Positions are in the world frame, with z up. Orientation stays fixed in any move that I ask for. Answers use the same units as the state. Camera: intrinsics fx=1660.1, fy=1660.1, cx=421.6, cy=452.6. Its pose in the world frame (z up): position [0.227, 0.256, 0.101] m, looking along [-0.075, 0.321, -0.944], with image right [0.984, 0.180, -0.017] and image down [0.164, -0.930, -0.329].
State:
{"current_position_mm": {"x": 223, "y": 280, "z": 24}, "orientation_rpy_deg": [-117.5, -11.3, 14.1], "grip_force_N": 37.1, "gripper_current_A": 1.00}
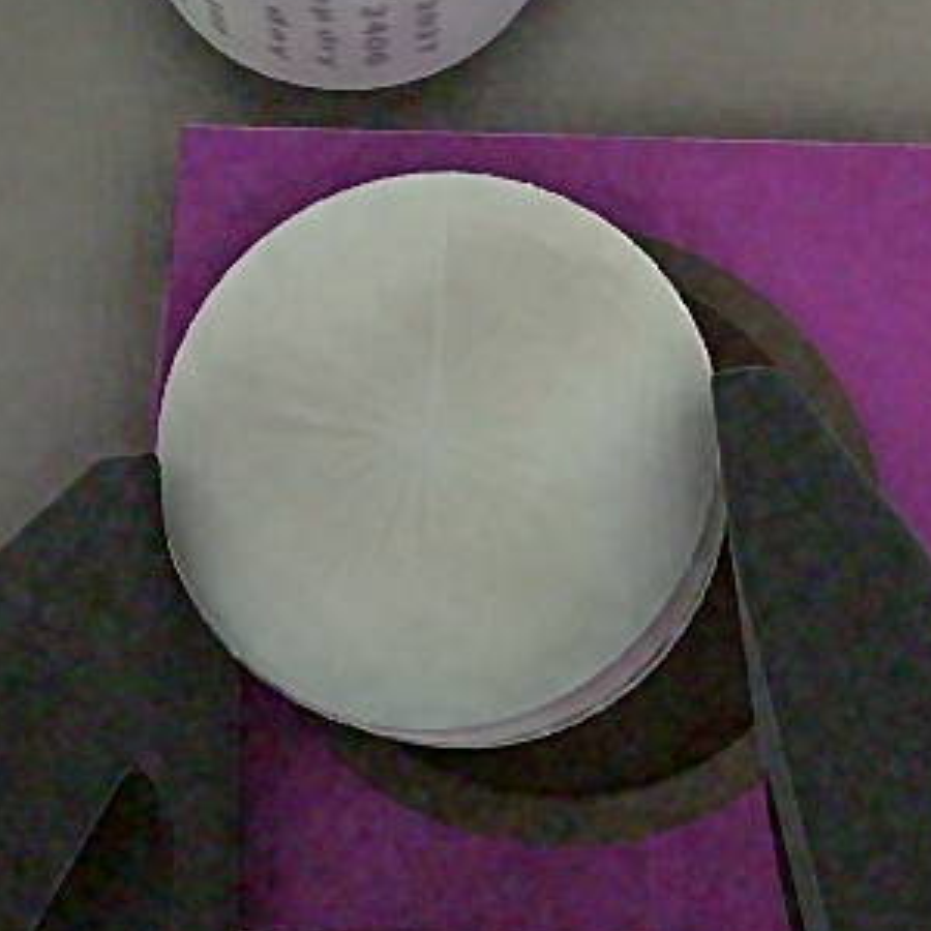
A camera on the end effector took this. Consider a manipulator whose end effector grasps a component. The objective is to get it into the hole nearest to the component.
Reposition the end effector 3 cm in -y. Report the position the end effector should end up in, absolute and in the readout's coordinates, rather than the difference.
{"x": 223, "y": 250, "z": 24}
